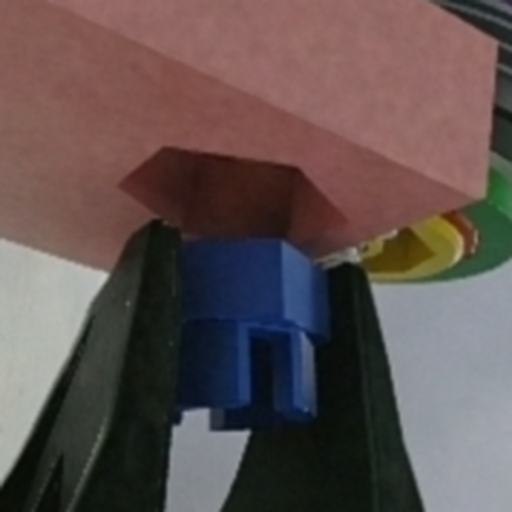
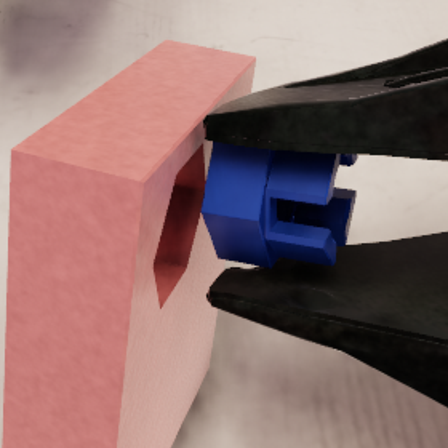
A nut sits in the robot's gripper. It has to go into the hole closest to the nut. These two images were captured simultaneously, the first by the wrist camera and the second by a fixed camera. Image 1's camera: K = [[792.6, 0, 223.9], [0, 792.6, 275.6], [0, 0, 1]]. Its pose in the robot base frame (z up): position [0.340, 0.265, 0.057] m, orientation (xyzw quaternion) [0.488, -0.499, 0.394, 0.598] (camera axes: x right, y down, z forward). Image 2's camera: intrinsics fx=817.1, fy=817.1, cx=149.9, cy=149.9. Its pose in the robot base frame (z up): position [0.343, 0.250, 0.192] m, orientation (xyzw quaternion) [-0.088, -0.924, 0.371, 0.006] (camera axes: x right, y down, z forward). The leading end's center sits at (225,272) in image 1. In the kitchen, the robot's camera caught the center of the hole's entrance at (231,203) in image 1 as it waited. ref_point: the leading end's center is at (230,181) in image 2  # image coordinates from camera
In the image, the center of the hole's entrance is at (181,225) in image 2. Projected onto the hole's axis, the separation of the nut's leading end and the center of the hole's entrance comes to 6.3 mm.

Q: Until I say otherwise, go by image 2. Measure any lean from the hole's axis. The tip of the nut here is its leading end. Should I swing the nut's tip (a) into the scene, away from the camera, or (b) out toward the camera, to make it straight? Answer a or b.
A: b

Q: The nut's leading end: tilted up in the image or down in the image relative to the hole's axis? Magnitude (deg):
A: 5 degrees down

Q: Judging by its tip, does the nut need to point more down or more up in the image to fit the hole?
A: up

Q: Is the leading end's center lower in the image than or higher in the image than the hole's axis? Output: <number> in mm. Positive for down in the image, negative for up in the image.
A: -11.4

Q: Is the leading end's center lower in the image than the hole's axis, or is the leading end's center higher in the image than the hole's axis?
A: Higher

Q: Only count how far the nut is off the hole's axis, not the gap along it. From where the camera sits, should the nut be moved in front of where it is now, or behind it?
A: in front
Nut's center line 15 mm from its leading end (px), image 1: (226,361)
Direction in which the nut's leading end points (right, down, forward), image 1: [-0.01, -0.94, 0.33]
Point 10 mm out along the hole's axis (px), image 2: (228,237)
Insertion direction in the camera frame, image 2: [-0.93, -0.22, 0.28]
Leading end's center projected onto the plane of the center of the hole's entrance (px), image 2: (202,174)
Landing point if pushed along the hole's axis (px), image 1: (231,236)

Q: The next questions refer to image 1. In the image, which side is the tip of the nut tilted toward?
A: Left

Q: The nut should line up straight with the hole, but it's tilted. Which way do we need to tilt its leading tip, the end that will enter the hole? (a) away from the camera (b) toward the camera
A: b

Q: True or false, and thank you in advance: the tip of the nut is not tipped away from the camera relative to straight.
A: False
